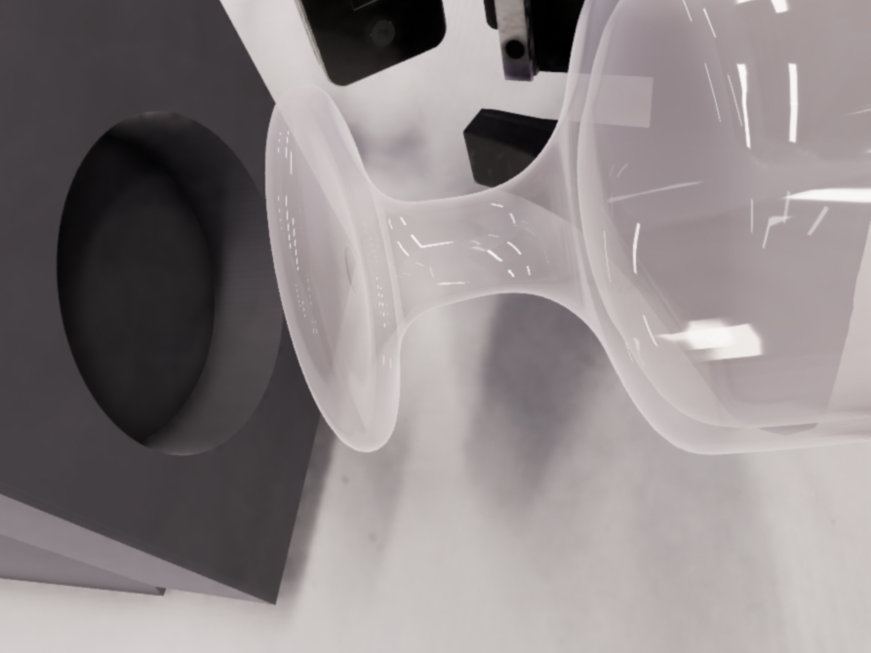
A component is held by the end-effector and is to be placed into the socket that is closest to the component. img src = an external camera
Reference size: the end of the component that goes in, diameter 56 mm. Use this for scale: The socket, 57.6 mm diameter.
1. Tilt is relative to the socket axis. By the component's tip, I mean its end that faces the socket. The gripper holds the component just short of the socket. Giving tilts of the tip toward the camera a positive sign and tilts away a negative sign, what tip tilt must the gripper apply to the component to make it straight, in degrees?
-10°
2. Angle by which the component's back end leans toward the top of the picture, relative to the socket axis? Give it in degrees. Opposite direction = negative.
+6
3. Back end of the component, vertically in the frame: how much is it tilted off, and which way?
6°, up
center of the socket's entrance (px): (199, 285)
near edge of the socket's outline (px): (58, 296)
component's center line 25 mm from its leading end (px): (493, 242)
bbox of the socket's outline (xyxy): [56, 112, 283, 454]
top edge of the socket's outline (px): (182, 115)
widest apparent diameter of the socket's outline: 344 px
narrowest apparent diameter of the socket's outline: 223 px
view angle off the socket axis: 53°
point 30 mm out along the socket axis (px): (359, 273)
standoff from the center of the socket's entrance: 2.6 cm
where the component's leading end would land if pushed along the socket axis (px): (198, 283)
